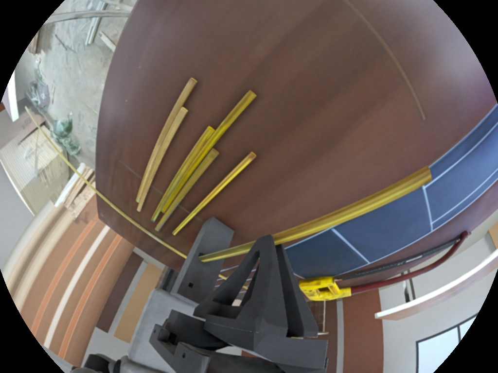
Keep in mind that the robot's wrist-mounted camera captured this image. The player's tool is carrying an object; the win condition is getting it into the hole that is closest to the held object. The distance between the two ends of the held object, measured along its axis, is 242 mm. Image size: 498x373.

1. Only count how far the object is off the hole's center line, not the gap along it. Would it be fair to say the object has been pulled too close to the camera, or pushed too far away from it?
pulled

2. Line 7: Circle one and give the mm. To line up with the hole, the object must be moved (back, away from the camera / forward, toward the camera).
Back, away from the camera, 4.8 mm
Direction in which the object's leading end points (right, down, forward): [-0.65, 0.42, 0.63]

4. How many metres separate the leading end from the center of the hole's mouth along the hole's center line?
Unclear at this size: about 0.0000 to 0.0110 m. A closer look would settle it.
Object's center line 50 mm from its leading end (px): (222, 254)
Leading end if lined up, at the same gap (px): (203, 256)
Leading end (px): (201, 259)
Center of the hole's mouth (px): (203, 256)

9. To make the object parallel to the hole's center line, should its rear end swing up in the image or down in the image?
Up

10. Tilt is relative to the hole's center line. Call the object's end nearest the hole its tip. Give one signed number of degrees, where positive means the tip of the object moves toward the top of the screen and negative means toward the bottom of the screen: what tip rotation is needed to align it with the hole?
-6
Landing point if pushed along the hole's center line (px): (201, 259)
